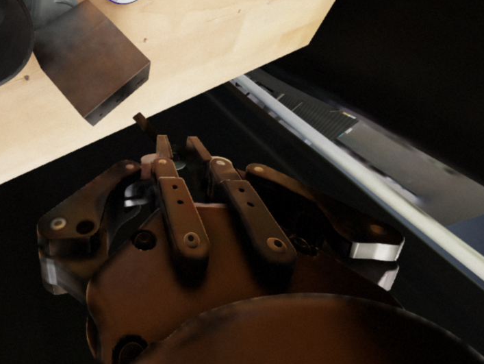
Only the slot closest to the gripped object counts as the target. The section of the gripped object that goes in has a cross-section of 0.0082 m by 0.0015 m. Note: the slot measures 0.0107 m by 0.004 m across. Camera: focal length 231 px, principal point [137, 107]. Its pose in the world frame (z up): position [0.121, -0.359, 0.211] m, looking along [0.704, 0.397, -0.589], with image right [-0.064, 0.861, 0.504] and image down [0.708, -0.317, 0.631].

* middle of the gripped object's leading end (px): [135, 114]
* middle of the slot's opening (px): [121, 97]
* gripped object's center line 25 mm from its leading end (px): [157, 137]
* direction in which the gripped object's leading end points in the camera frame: [-0.66, -0.71, 0.24]
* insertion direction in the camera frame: [-0.67, -0.72, 0.18]
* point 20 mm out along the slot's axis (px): [136, 115]
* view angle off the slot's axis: 75°
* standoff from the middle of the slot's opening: 19.9 mm
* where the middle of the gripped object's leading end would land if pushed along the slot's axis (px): [119, 96]
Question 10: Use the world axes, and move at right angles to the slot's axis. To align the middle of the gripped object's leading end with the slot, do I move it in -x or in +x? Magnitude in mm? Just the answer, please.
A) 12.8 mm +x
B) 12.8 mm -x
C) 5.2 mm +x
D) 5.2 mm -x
C
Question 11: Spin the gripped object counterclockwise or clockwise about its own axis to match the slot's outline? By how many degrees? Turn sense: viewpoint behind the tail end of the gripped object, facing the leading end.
Unclear from this view: probably between 19° clockwise and 26° counterclockwise. I'd look again from closer, or from another side.
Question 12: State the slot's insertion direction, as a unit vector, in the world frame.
[-0.35, -0.27, -0.90]
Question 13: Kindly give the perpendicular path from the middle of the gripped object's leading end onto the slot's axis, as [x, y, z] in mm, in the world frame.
[5.2, 3.0, -2.9]
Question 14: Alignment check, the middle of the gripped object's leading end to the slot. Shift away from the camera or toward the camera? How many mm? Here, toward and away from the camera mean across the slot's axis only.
Unclear from this view: probably between 2.0 mm away and 16.0 mm away. I'd look again from closer, or from another side.
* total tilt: 4°
